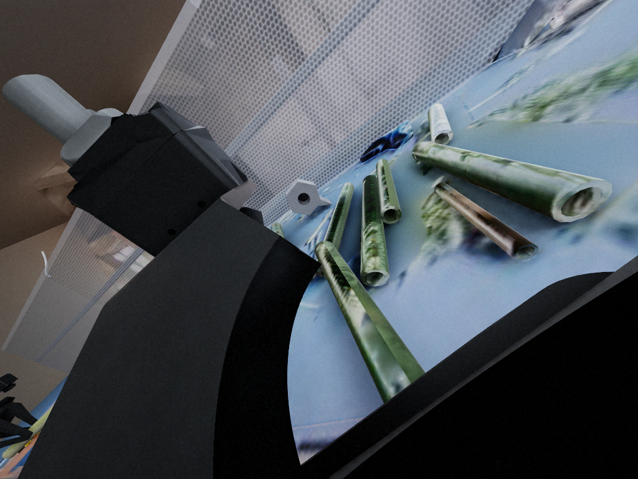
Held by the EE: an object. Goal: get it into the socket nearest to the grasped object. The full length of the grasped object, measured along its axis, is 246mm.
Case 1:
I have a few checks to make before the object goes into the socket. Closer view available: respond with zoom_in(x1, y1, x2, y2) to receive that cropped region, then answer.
zoom_in(260, 170, 410, 320)
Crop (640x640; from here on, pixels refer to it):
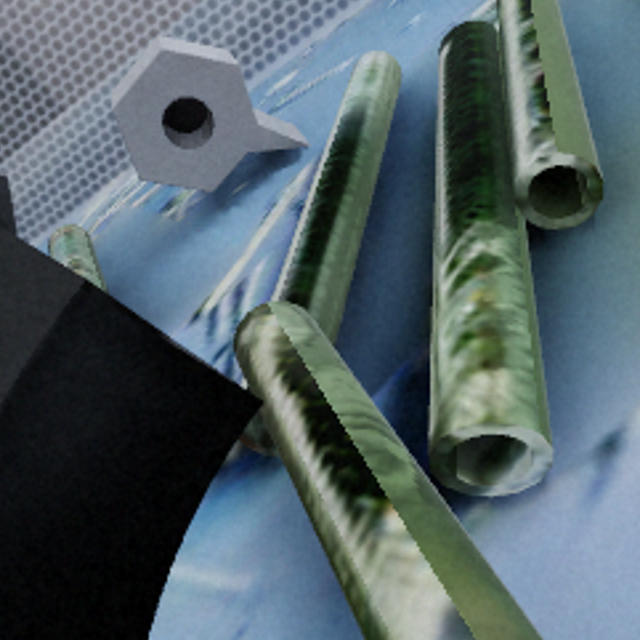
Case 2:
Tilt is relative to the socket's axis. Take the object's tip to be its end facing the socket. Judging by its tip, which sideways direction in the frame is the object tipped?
Left
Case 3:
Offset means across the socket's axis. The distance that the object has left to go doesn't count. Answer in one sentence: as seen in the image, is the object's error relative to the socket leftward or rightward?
Its error is rightward.
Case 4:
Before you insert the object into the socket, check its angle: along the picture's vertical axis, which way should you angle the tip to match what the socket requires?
Up
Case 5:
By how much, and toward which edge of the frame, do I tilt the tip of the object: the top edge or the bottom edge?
2° toward the top edge
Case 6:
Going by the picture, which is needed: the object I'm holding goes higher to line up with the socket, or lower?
higher
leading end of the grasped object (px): [276, 341]
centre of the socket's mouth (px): [188, 123]
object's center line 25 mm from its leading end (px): [300, 383]
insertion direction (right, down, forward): [-0.14, -0.40, 0.90]
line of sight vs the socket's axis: 13°
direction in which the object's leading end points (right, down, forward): [-0.22, -0.37, 0.90]
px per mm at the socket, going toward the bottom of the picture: 1.9
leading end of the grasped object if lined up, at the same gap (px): [245, 305]
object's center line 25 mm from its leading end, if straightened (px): [292, 386]
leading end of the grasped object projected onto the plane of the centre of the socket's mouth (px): [205, 144]
